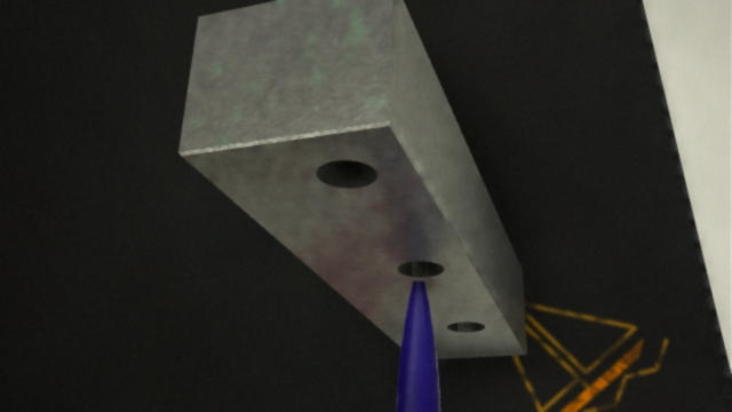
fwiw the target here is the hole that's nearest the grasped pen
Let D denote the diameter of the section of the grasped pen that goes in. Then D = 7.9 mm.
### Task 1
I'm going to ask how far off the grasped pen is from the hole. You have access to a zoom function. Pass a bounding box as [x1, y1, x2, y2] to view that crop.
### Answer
[290, 172, 530, 412]
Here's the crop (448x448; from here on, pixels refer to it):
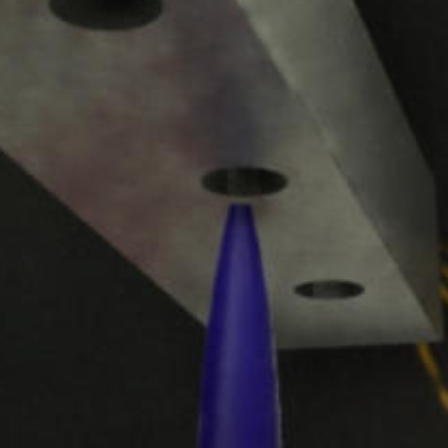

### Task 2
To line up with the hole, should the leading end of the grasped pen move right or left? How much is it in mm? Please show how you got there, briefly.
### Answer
Leading end at [240, 204], hole at [244, 182]
Gap along the axis ≈ 1.4 mm
Pushed straight in, it lands at [240, 192]
Its miss has a component of 4.1 px left
Scale that way ≈ 8.92 px/mm
Offset = 4.1 / 8.92 = 0.5 mm
Answer: 0.5 mm right

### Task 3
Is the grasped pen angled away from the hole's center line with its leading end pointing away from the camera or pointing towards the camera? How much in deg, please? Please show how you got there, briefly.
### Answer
If it were straight, the grasped pen would be seen about 71° from end-on
It's seen about 86° from end-on
Its back end leans 86 - 71 = 15° away from the camera, so its leading end points towards the camera
Answer: 15° towards

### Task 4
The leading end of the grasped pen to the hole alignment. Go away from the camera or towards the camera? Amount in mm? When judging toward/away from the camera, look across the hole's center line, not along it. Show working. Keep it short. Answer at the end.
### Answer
Leading end at [240, 204], hole at [244, 182]
Gap along the axis ≈ 1.4 mm
Pushed straight in, it lands at [240, 192]
Its miss has a component of 10.7 px away from the camera
Scale that way ≈ 2.99 px/mm
Offset = 10.7 / 2.99 = 3.6 mm
Answer: 3.6 mm towards
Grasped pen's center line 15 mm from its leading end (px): [239, 338]
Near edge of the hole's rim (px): [244, 167]
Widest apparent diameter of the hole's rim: 87 px
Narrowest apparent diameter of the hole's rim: 30 px
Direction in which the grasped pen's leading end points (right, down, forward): [0.02, -0.99, 0.17]
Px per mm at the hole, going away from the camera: 3.0
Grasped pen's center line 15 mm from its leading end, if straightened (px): [240, 334]
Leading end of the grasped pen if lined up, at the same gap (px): [244, 193]
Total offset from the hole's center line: 3.6 mm
